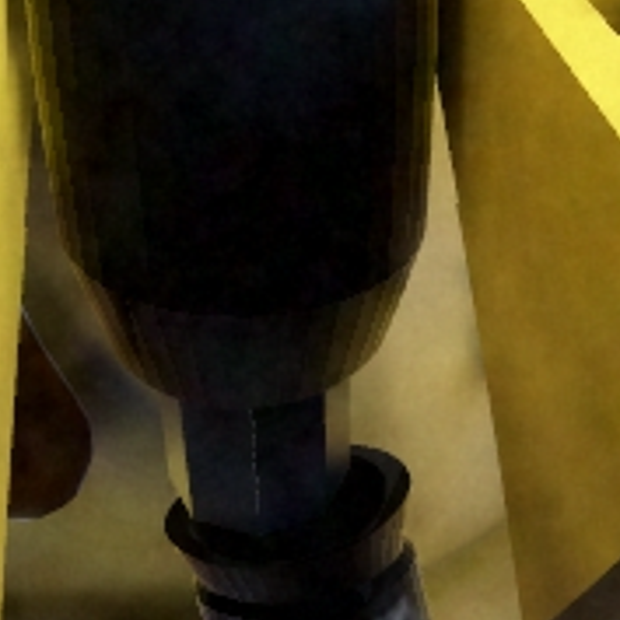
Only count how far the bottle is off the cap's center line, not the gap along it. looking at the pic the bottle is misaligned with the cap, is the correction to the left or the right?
to the right
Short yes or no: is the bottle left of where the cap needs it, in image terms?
Yes
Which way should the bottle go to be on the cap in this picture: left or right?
right
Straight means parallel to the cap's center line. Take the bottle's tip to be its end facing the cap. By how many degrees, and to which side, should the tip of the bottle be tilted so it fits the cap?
7° to the right
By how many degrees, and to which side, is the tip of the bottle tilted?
7° to the left
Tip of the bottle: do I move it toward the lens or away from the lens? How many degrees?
Toward the lens, 14°
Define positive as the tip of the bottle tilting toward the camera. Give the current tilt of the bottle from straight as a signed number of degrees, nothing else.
-14
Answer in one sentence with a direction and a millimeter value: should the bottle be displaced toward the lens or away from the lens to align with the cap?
It should be displaced 2 mm toward the lens.
